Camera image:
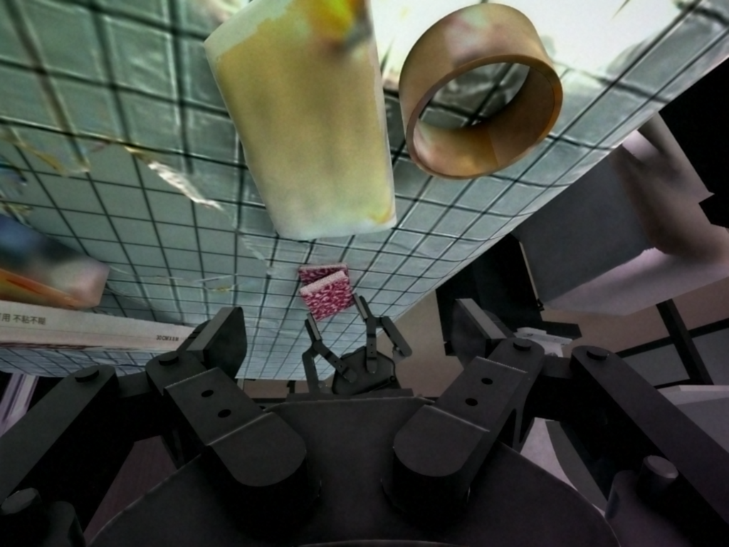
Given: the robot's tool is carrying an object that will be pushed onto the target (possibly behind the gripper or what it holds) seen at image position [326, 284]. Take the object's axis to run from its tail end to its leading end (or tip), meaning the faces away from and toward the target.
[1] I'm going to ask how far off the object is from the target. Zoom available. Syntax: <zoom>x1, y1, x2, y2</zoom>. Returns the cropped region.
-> <zoom>280, 240, 390, 350</zoom>
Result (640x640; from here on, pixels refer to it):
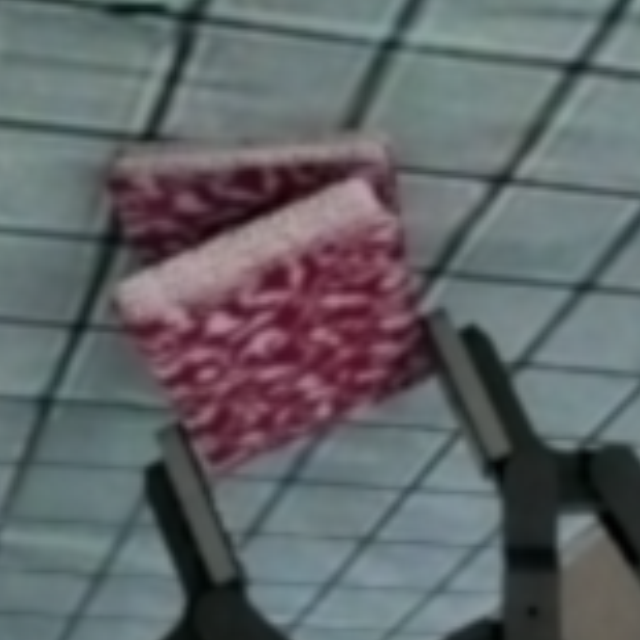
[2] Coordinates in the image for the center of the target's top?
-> (272, 260)
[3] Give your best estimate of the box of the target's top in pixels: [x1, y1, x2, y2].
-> [98, 155, 420, 348]
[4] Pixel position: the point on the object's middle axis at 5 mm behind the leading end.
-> (283, 337)
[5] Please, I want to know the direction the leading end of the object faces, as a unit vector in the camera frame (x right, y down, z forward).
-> [-0.41, -0.79, 0.45]
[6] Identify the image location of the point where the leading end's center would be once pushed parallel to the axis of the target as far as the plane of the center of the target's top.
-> (274, 260)
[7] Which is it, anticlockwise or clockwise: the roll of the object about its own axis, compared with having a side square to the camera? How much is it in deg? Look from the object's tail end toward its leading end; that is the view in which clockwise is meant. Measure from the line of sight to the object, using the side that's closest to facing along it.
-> 0 deg
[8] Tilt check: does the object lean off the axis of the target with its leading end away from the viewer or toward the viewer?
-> Away
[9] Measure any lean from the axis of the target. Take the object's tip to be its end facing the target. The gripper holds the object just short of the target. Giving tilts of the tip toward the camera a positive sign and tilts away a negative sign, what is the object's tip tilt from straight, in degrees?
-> -4°
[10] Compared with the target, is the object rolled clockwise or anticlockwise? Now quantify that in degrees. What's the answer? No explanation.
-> Anticlockwise, 2 deg
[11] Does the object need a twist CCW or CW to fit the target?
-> It needs a 2° twist CW.
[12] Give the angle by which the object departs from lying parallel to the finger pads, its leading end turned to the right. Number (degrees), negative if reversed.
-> 0
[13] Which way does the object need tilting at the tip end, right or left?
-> Right
